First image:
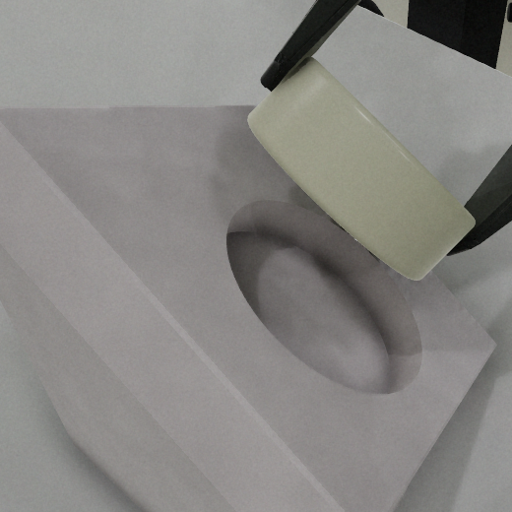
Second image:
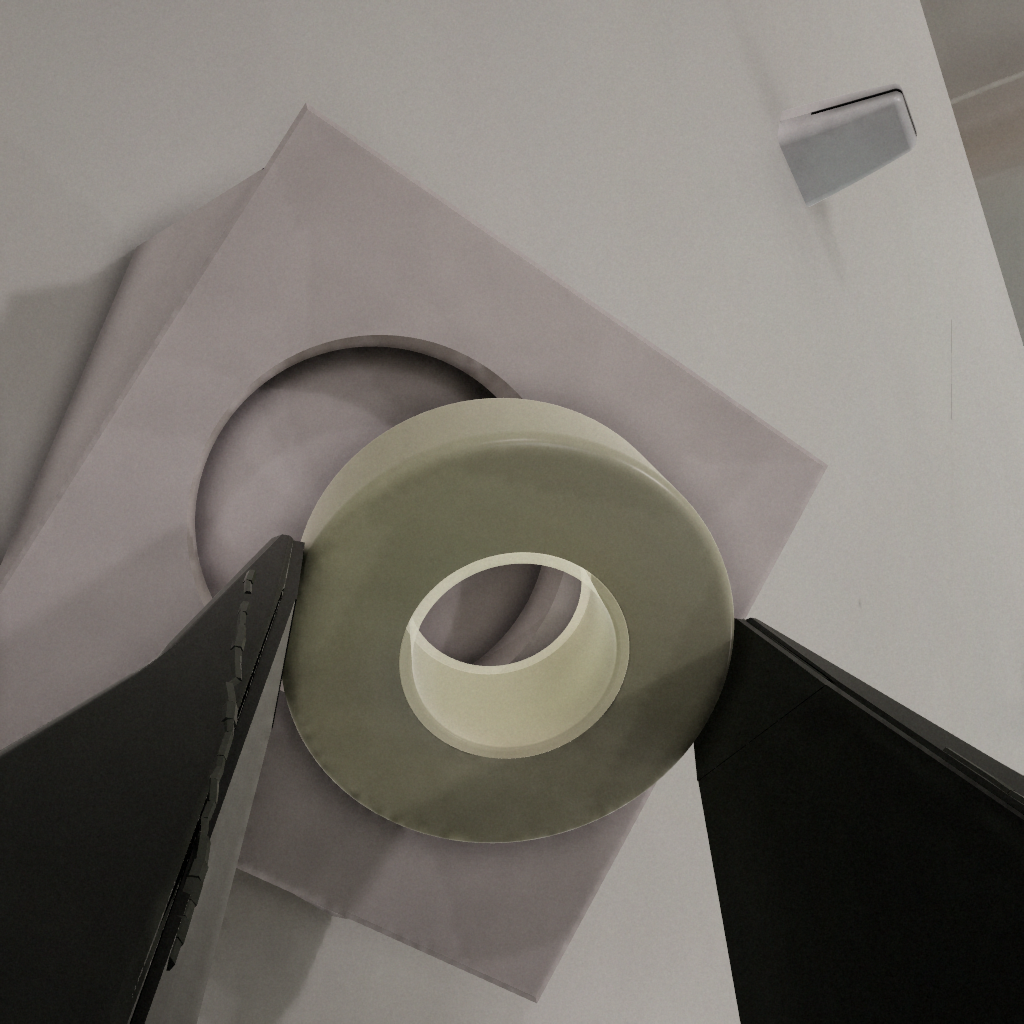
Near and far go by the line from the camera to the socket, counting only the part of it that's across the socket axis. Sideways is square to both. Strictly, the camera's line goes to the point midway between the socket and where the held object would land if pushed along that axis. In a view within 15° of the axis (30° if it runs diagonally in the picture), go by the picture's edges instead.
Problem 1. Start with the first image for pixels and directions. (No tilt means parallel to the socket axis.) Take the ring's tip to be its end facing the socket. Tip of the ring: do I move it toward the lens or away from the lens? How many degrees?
Away from the lens, 18°

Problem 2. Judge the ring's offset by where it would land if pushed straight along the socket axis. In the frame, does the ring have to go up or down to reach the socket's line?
It has to go down in the frame.

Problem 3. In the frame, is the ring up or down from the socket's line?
It's up from the line in the frame.

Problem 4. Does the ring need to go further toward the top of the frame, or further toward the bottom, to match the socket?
Further toward the bottom
